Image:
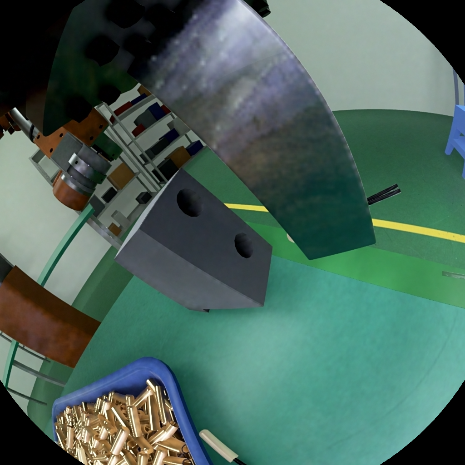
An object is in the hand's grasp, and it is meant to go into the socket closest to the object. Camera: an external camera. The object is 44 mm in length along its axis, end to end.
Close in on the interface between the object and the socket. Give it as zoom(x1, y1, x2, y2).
zoom(200, 210, 300, 310)
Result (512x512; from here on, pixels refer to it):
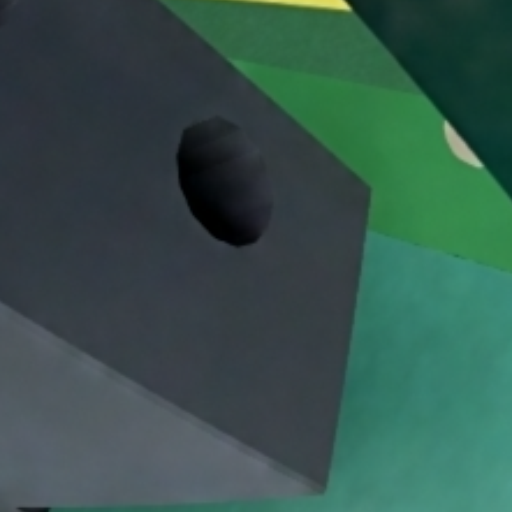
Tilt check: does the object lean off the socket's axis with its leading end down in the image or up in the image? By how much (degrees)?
down, 3.0 degrees
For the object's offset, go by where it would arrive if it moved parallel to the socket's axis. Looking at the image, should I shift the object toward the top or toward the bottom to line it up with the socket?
Shift it toward the top of the image.
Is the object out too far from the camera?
Yes
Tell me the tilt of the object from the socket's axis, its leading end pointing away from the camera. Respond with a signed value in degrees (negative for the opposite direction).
3.4
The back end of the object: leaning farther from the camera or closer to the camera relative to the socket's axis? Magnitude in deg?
closer, 3.4 degrees
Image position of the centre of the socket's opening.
[227, 180]
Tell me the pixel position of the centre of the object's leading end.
[459, 137]
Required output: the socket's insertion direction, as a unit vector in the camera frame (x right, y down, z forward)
[-0.68, 0.31, 0.66]
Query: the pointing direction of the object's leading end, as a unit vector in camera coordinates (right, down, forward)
[-0.63, 0.35, 0.70]
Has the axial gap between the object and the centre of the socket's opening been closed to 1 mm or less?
no
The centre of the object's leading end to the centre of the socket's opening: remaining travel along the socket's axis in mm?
20.1 mm
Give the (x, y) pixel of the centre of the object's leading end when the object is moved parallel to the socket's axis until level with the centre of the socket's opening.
[260, 206]
